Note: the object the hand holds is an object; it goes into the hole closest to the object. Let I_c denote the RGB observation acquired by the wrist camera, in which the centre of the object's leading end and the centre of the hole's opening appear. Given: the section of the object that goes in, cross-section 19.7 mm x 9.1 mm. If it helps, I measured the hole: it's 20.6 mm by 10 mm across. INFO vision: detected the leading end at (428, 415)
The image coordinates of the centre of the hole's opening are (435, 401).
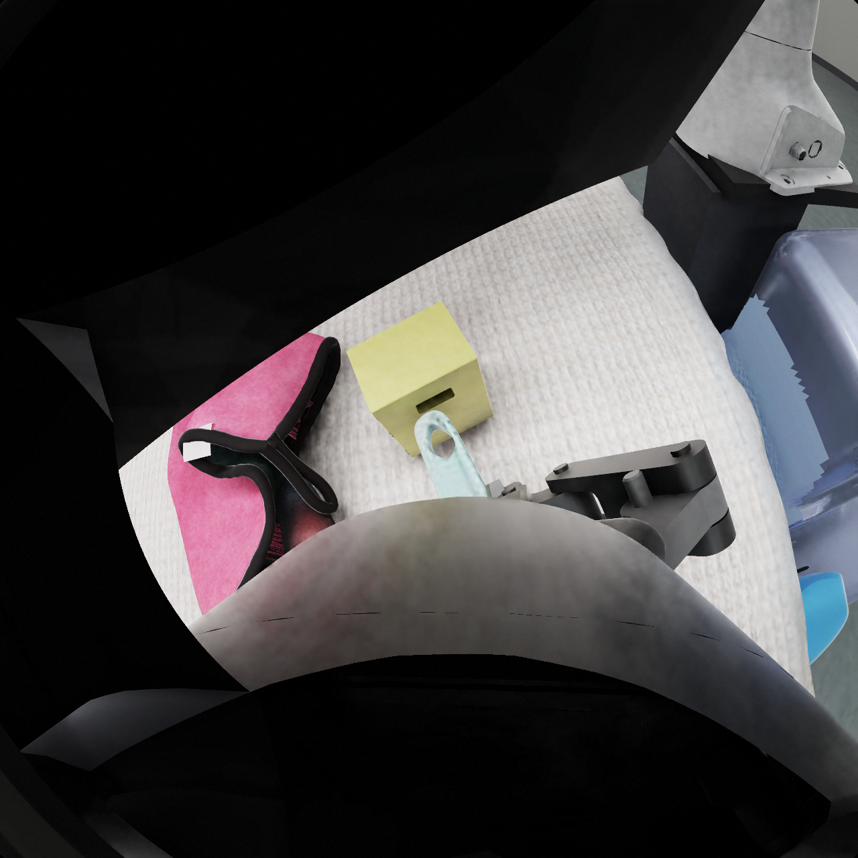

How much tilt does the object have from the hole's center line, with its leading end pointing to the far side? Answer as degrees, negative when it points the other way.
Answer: +1
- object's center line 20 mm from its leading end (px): (443, 449)
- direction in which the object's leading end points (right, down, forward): [-0.37, -0.81, 0.46]
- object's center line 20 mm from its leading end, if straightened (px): (444, 449)
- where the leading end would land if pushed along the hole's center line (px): (423, 406)
